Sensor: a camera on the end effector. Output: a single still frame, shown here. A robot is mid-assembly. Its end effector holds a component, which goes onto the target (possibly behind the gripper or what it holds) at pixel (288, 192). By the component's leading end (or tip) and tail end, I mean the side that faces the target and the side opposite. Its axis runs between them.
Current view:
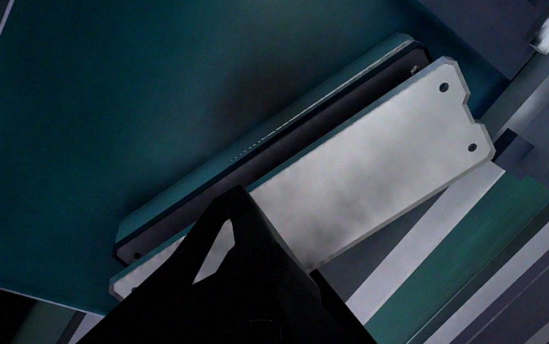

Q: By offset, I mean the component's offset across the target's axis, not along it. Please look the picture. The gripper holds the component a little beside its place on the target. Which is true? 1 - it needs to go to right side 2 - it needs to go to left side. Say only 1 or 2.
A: 2
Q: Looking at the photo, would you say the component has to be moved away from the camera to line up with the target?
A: No
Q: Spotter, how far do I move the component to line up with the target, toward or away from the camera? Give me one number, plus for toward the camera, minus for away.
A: +1 mm
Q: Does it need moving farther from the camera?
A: No.
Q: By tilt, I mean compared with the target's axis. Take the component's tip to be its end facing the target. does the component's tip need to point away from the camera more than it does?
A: no
